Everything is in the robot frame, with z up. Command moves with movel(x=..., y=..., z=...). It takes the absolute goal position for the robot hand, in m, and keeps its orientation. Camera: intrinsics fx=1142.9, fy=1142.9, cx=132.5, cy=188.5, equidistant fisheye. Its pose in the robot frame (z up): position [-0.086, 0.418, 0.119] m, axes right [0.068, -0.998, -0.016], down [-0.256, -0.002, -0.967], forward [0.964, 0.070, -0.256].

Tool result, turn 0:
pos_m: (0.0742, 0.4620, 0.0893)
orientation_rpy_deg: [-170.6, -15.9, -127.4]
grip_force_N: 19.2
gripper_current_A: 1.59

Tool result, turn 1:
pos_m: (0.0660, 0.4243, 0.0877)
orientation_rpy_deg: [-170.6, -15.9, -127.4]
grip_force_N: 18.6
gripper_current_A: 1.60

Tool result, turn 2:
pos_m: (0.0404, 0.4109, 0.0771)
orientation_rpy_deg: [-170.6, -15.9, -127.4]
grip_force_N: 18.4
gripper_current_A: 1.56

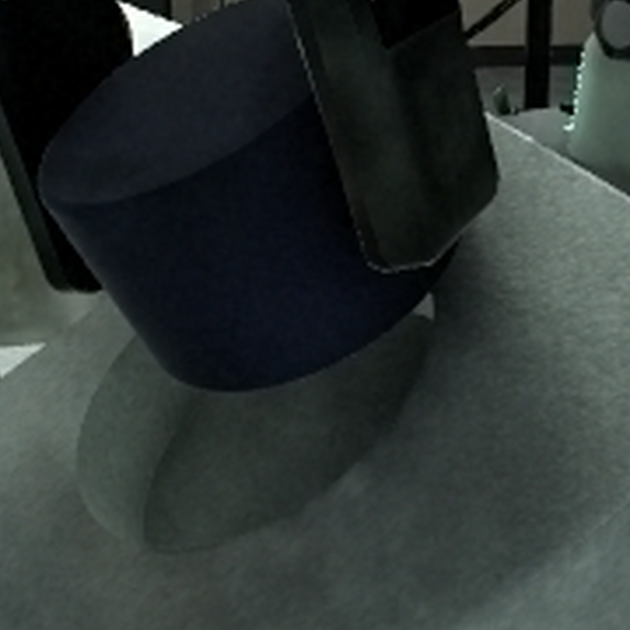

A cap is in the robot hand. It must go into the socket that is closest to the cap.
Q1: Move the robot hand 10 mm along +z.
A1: movel(x=0.0404, y=0.4109, z=0.0871)

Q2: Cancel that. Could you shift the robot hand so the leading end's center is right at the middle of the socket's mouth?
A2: movel(x=0.0304, y=0.4184, z=0.0672)
